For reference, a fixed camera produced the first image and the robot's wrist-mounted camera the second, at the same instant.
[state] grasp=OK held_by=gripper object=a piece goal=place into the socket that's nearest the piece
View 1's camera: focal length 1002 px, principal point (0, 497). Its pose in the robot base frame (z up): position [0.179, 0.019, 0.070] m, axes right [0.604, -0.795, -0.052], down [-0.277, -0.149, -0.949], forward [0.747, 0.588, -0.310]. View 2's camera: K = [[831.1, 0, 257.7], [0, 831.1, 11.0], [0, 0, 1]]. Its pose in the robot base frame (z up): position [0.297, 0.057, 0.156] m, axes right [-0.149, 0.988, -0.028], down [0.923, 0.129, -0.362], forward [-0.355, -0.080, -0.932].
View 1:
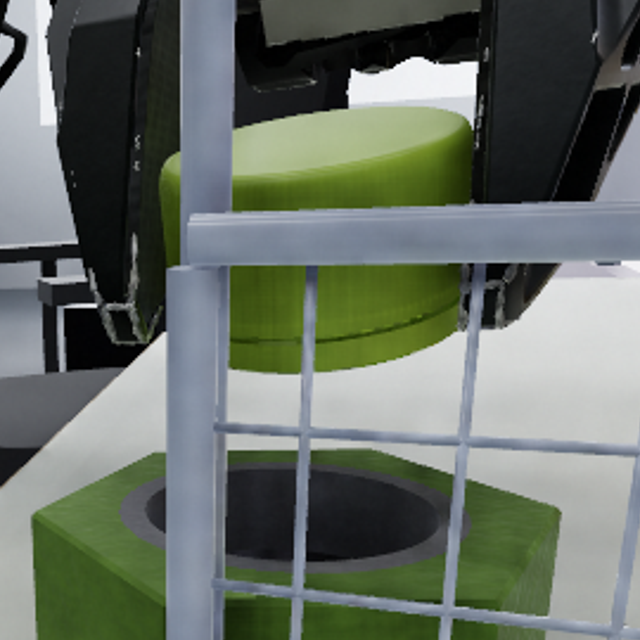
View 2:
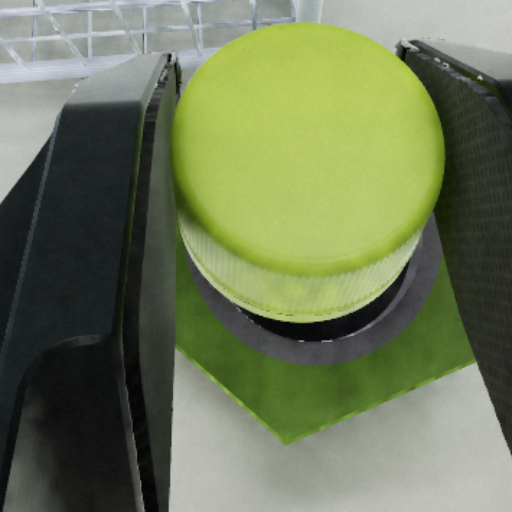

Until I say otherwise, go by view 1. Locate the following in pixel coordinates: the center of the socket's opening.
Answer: (287, 509)

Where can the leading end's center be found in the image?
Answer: (317, 319)

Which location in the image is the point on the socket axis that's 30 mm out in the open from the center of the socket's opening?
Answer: (298, 233)

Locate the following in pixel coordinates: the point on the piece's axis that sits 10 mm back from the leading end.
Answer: (313, 223)

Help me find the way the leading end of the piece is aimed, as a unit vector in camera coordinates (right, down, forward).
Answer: [0.19, 0.87, 0.46]

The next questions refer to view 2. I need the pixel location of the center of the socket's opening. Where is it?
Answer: (313, 225)

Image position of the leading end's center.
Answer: (298, 197)

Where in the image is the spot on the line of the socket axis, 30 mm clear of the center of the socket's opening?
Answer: (322, 191)

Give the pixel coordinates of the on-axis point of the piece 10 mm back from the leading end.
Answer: (303, 164)

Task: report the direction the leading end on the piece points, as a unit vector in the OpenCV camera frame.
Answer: [-0.02, 0.56, 0.83]

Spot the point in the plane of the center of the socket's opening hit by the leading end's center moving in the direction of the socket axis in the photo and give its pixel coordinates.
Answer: (295, 220)

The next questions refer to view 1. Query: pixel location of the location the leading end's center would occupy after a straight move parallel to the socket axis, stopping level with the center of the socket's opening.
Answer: (308, 513)

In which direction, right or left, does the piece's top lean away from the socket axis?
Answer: left

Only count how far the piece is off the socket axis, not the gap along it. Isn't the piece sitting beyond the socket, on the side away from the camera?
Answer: No

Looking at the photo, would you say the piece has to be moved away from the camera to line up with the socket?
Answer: Yes

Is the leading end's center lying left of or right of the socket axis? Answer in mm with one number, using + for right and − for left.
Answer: 2.3

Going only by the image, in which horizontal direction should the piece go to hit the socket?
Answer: Leftward

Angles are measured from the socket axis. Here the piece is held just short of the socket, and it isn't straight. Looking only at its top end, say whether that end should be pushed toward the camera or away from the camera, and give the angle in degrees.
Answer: Away from the camera, 12°

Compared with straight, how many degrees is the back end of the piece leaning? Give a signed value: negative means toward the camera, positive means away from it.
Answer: -12°
